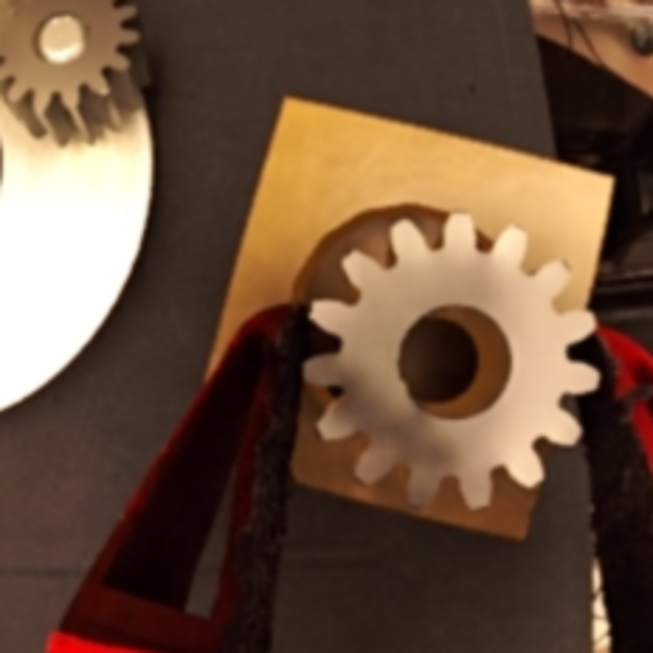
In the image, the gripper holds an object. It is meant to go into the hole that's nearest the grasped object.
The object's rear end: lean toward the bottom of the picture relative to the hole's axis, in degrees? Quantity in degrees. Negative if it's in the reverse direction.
-3
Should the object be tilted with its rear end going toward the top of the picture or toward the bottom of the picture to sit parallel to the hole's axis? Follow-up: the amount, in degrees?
down, 3 deg
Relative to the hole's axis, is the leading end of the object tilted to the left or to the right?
left
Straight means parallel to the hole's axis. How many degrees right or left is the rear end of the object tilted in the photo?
5° right.
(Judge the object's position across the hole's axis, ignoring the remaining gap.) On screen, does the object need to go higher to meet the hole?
Yes
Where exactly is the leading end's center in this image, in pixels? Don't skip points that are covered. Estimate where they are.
(435, 360)
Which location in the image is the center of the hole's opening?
(405, 321)
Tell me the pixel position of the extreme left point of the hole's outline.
(287, 320)
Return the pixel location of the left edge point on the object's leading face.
(314, 360)
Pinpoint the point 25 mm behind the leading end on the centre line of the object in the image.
(455, 362)
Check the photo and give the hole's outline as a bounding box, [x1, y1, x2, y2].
[288, 203, 523, 437]
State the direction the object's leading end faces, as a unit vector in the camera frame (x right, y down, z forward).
[-0.02, 0.18, 0.98]
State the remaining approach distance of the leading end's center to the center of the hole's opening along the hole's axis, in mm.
Hard to tell from nearly end-on: roughly 0 to 9 mm. A look from the side would settle it.
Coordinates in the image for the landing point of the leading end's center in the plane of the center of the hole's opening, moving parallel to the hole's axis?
(435, 359)
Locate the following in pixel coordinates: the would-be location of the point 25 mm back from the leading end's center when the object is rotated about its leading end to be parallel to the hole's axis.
(438, 370)
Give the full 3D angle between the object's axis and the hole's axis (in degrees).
6 deg
